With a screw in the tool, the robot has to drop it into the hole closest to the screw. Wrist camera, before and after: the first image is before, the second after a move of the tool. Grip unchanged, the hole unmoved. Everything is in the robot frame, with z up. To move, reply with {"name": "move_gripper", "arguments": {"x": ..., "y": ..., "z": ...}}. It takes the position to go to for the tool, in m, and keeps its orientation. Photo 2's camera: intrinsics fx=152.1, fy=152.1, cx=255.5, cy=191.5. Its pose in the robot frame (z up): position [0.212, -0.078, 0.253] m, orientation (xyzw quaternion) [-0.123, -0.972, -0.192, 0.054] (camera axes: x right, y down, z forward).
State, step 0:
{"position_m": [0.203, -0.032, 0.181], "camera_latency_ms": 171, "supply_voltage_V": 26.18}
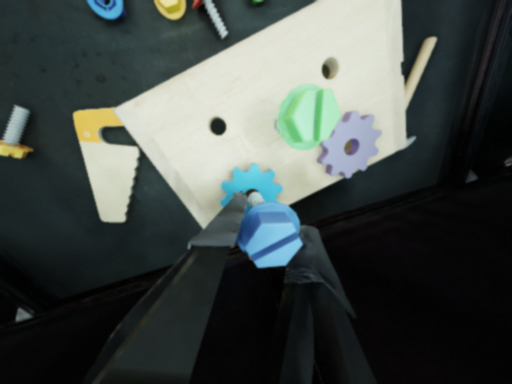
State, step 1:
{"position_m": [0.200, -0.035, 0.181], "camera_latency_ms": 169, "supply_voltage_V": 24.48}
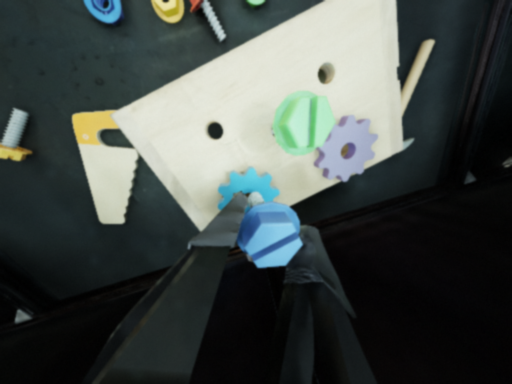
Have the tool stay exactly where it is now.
{"name": "move_gripper", "arguments": {"x": 0.200, "y": -0.035, "z": 0.181}}
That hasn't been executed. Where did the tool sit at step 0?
[0.203, -0.032, 0.181]
